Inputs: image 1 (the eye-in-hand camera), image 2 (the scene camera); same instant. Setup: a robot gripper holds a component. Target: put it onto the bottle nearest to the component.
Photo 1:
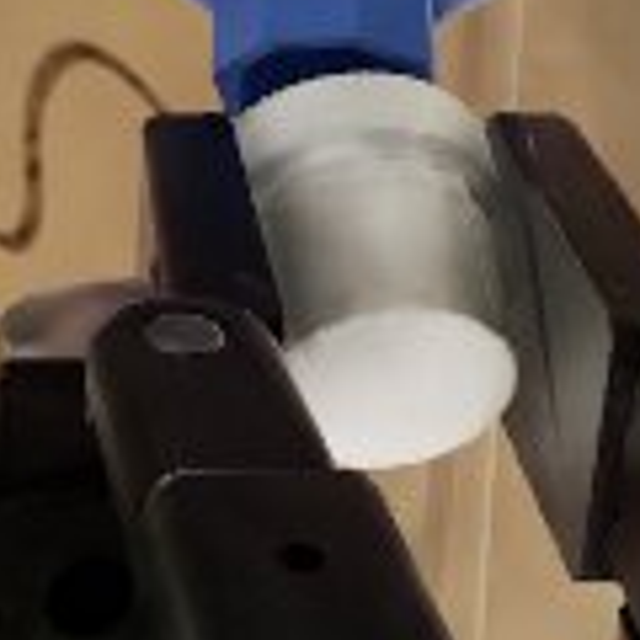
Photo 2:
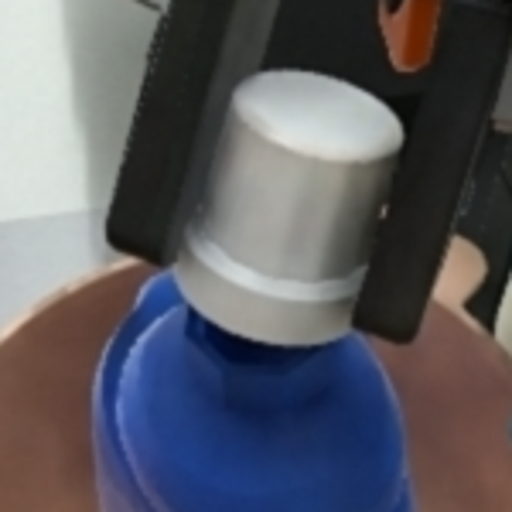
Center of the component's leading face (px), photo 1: (342,174)
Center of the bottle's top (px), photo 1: (324,90)
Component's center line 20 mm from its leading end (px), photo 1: (383,362)
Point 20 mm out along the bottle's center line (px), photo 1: (321,309)
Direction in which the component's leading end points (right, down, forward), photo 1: [-0.04, -0.68, 0.73]
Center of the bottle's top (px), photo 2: (260,312)
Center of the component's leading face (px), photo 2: (272,280)
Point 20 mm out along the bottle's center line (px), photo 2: (259,209)
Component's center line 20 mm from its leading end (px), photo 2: (312,139)
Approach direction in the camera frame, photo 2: [-0.07, 0.62, 0.78]
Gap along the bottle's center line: 7.7 mm
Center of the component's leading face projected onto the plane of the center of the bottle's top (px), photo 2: (272,317)
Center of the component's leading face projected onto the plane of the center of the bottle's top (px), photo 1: (343,93)
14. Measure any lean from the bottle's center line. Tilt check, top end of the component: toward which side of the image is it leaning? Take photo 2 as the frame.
Right
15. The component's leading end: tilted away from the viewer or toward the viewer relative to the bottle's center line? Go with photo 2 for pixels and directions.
Toward
